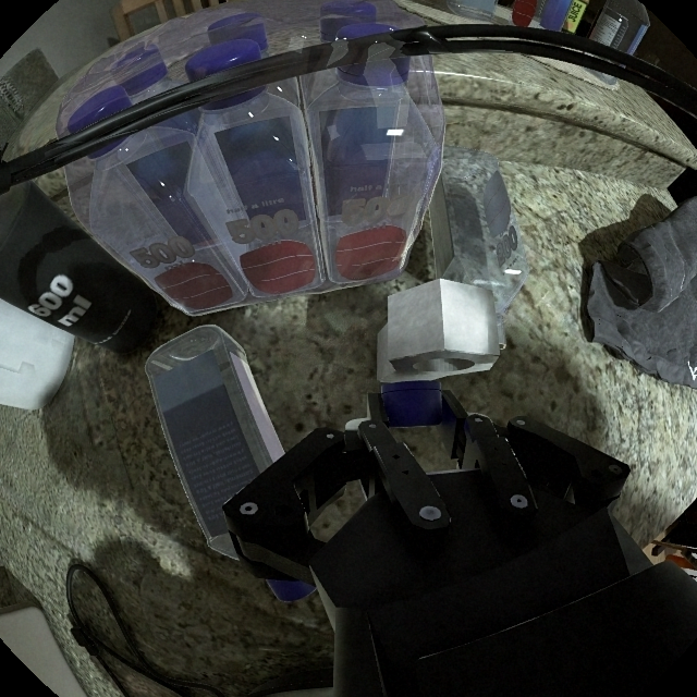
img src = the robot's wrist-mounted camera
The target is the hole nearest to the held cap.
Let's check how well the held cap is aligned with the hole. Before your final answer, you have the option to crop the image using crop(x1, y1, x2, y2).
crop(340, 270, 530, 460)
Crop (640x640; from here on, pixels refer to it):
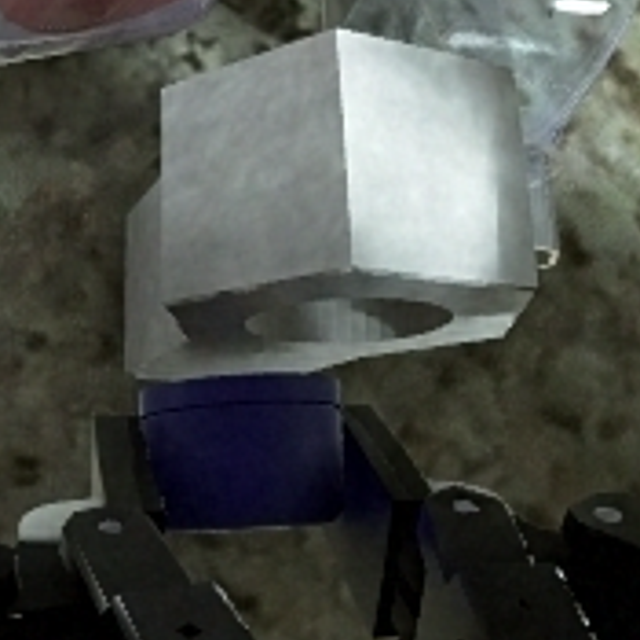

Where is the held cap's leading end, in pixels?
(238, 389)

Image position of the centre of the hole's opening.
(349, 323)

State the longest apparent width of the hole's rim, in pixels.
208

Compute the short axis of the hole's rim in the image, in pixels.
45

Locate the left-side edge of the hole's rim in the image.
(245, 325)

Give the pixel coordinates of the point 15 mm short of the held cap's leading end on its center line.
(243, 485)

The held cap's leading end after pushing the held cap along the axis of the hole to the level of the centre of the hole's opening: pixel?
(238, 324)
